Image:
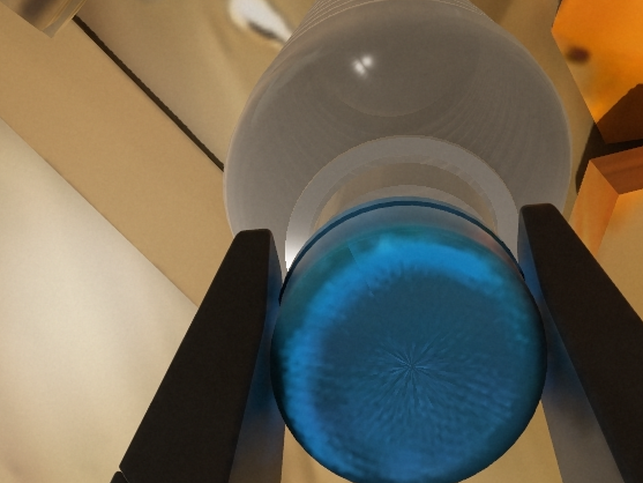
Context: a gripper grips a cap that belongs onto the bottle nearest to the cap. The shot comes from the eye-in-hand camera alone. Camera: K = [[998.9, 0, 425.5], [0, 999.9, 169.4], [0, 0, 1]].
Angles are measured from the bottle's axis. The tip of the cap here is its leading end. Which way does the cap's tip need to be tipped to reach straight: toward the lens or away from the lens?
Toward the lens, by 9°.
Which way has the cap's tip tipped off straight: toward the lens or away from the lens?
Away from the lens, by 9°.
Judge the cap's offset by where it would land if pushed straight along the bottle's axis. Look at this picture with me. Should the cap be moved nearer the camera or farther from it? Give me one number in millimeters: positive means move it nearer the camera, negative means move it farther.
+2 mm
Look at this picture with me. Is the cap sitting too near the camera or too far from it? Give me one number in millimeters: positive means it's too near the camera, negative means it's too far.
-2 mm
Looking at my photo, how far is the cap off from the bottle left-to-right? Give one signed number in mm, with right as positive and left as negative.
-1 mm
